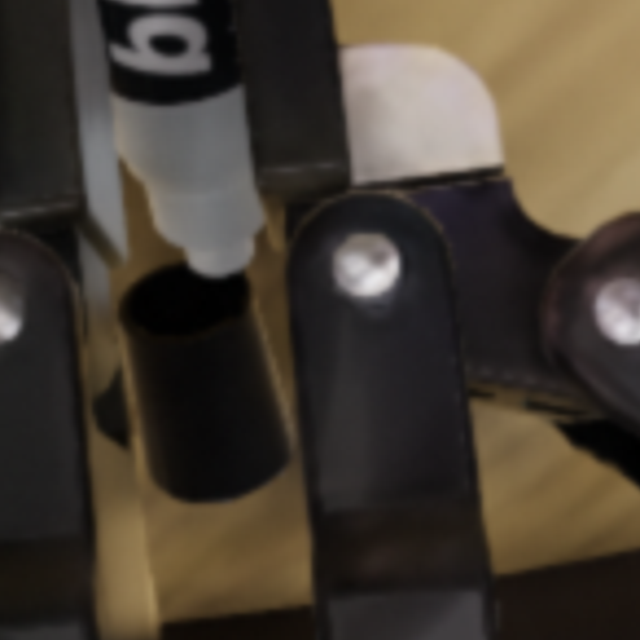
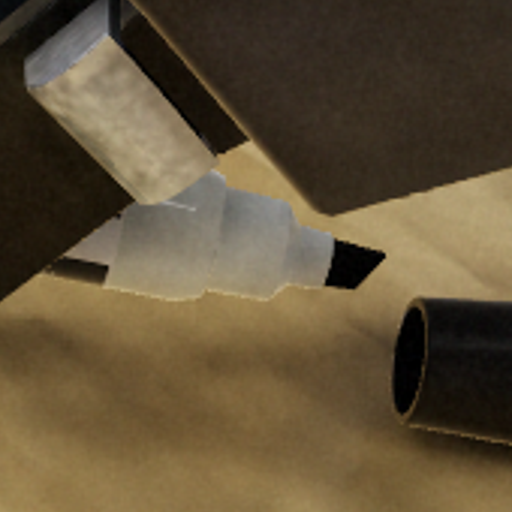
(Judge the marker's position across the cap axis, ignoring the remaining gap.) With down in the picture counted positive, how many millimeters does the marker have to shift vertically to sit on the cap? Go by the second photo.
11 mm
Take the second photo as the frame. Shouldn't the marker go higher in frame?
No
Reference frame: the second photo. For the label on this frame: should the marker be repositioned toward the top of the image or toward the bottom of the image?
Bottom
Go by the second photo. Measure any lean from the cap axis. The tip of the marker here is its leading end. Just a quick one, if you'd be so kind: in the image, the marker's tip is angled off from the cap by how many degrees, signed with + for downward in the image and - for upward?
+5°
